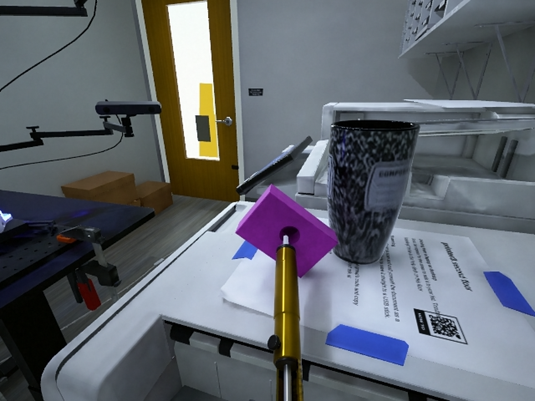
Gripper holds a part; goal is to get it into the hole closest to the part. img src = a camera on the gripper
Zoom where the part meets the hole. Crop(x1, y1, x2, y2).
crop(230, 200, 330, 300)
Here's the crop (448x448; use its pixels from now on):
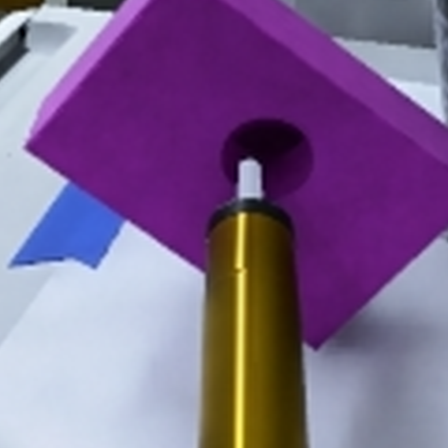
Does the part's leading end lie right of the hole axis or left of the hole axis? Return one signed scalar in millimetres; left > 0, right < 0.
4.0
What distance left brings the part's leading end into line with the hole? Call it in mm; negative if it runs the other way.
-4.0
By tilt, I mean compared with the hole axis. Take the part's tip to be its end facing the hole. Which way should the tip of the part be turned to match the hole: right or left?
Right
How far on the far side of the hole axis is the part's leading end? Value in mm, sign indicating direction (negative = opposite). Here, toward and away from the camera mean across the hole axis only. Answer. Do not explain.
0.6
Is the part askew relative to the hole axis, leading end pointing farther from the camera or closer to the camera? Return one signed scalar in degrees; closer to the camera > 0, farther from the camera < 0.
10
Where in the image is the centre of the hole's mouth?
(267, 159)
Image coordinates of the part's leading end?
(249, 167)
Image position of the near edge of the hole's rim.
(268, 118)
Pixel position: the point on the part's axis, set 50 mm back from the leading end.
(251, 338)
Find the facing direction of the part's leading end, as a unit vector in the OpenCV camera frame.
[0.05, -0.54, 0.84]
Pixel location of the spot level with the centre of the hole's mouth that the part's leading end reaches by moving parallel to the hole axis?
(249, 160)
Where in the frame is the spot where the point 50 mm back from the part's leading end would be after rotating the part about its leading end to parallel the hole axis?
(244, 304)
